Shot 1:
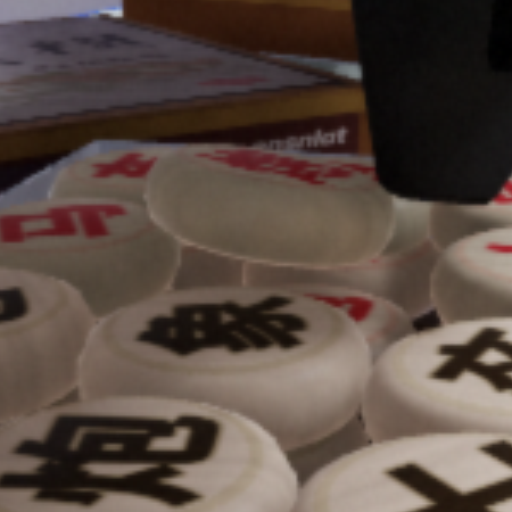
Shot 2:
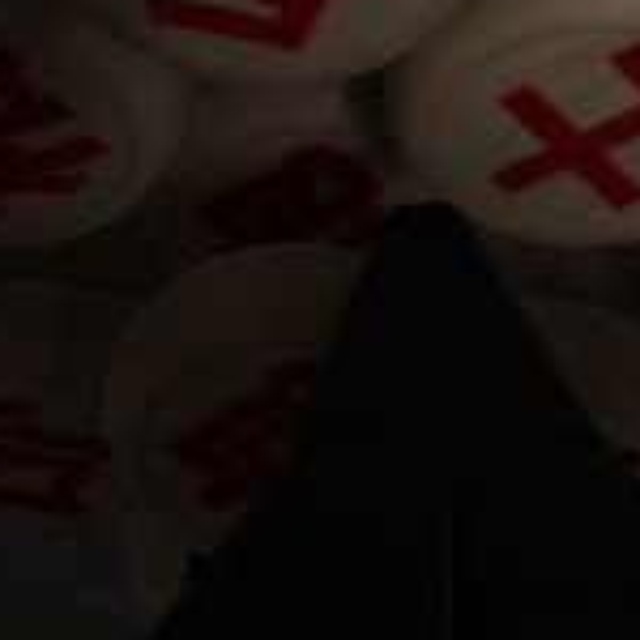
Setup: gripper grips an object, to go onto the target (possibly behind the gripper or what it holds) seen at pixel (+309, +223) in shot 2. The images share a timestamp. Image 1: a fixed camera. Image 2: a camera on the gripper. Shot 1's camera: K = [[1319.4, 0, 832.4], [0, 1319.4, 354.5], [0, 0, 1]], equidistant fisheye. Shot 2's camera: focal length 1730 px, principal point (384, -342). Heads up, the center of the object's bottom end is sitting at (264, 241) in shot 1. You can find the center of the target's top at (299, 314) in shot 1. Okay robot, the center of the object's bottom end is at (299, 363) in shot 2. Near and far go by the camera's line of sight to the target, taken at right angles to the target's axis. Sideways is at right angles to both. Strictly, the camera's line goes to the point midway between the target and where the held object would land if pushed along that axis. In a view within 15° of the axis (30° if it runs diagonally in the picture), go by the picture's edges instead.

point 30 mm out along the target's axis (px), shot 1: (304, 36)
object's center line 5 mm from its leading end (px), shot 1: (272, 194)
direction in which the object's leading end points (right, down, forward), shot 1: [-0.25, 0.95, 0.20]
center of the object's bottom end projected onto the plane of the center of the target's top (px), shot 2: (304, 257)
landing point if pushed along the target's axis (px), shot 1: (265, 321)
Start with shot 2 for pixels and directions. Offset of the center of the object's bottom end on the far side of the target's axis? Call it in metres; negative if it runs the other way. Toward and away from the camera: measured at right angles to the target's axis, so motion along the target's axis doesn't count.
+0.0042
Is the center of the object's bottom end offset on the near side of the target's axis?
no
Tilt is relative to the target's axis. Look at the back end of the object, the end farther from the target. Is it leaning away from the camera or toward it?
Toward it
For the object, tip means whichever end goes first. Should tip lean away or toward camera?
toward
